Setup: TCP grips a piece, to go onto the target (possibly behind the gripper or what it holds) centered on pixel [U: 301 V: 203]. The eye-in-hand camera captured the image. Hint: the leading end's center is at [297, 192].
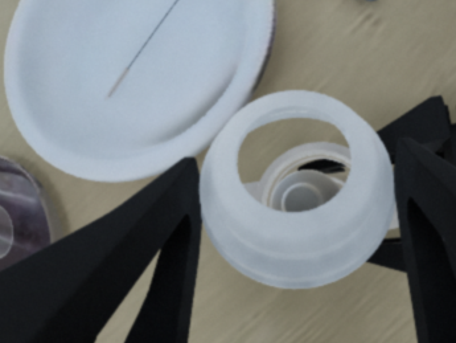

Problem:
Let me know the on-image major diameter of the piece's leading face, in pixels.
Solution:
192
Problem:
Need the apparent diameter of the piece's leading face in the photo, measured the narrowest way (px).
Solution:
178
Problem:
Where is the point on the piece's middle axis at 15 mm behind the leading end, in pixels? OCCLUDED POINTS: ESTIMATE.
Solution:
[295, 171]
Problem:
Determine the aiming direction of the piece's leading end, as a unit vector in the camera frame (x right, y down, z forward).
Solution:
[0.10, 0.59, 0.80]
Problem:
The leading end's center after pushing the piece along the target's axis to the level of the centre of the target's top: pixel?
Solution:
[299, 194]
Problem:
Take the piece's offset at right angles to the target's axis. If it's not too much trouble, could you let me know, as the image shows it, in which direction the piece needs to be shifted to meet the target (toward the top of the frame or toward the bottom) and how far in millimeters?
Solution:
Toward the bottom of the frame, 2 mm
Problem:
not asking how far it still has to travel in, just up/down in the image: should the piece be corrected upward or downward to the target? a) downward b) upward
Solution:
a
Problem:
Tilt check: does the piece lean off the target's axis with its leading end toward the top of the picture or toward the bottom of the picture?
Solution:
Down
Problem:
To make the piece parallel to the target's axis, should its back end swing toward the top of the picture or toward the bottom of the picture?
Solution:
Down
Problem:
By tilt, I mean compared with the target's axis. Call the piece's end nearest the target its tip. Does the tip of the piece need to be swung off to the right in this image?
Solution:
Yes.
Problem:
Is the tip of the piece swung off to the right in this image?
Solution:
No.
